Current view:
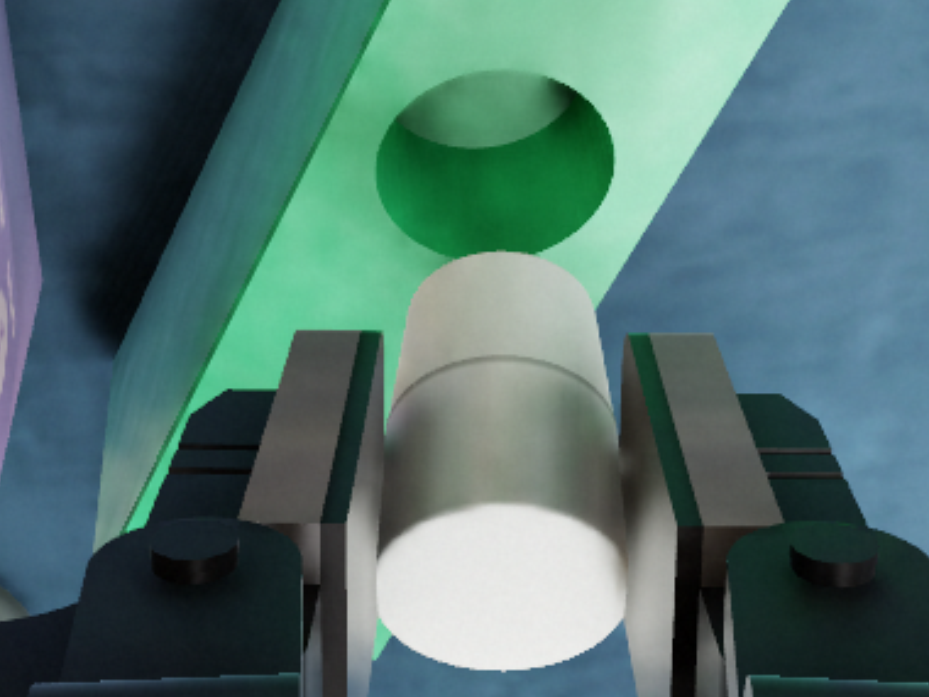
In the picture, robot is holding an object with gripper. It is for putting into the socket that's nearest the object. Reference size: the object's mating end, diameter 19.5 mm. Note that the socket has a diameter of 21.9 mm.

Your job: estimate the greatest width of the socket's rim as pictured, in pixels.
240 px
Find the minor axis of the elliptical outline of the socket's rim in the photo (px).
190 px
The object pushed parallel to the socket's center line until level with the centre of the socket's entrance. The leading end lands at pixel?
[490, 237]
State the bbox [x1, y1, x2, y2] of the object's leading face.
[406, 248, 595, 383]
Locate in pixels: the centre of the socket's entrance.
[495, 169]
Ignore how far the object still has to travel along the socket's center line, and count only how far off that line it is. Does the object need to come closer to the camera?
Yes.
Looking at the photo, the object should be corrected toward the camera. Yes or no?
Yes
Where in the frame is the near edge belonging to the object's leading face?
[490, 248]
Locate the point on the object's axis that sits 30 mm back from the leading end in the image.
[501, 594]
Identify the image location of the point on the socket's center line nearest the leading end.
[507, 247]
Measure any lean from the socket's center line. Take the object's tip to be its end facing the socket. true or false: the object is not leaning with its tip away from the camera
true
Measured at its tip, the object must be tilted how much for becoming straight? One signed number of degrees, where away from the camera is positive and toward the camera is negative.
+2°
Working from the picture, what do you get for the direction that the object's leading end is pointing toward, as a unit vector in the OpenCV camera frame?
[-0.01, -0.62, 0.79]
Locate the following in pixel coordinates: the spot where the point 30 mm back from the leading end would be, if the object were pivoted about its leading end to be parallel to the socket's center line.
[536, 579]
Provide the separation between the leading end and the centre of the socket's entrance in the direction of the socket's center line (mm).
11 mm
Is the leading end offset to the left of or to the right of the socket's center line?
Left
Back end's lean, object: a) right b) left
b
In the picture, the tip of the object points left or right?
right
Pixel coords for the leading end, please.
[501, 317]
